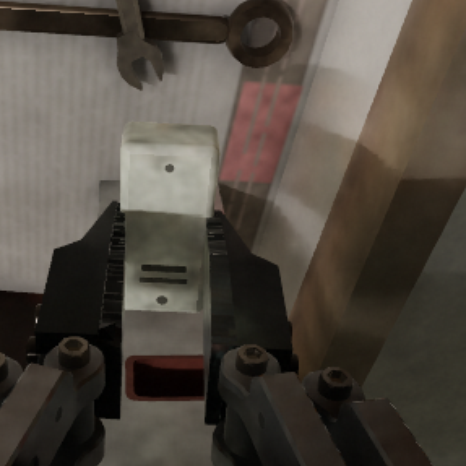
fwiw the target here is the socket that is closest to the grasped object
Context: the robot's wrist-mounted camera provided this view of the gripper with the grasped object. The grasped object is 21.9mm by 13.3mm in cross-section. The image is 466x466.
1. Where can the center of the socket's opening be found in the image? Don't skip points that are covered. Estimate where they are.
(175, 377)
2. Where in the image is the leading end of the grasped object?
(161, 298)
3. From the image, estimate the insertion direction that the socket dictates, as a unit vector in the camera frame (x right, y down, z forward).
[-0.04, 0.76, 0.65]
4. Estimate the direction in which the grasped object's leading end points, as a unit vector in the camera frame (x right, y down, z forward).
[-0.04, 0.77, 0.64]
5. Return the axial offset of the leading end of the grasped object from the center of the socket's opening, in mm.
23.6
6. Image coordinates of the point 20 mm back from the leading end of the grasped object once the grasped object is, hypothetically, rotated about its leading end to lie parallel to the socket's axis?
(164, 236)
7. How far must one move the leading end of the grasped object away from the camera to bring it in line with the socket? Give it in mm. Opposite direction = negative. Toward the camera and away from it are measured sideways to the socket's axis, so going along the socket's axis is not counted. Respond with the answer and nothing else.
-5.9
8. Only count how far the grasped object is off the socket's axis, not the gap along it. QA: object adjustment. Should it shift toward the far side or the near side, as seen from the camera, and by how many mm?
Near side, 5.9 mm
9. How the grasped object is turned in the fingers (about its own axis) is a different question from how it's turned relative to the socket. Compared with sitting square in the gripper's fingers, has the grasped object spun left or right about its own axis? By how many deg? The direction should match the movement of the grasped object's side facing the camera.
1 degree right
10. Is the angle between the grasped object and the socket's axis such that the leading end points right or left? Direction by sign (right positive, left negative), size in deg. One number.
0
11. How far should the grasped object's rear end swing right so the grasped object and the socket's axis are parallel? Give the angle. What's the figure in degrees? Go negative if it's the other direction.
0
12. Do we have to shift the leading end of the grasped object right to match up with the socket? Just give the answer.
yes
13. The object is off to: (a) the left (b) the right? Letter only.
a
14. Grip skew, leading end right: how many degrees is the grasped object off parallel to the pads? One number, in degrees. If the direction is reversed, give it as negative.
0
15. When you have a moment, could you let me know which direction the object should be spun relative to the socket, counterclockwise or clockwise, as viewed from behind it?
Counterclockwise
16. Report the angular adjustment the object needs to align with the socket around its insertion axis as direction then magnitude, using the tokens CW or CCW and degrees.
CCW 4
